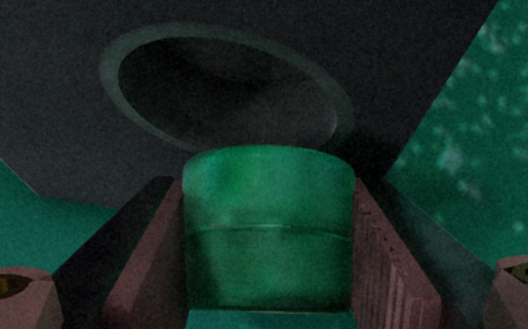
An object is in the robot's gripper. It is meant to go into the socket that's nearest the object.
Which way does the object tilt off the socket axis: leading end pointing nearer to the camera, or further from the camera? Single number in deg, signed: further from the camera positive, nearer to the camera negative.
-7.7

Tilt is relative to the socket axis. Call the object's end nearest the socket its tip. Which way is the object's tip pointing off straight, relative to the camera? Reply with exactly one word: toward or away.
toward

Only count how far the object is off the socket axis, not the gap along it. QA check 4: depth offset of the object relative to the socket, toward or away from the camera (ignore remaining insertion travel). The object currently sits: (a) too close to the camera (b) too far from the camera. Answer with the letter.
b

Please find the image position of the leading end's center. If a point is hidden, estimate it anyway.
[269, 169]

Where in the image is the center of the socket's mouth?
[229, 109]

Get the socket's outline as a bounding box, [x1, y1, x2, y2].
[118, 36, 337, 159]

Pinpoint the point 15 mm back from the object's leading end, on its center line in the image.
[267, 250]

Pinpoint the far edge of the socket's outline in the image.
[225, 155]

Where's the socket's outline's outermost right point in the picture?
[334, 131]

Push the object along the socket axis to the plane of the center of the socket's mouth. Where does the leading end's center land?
[274, 136]
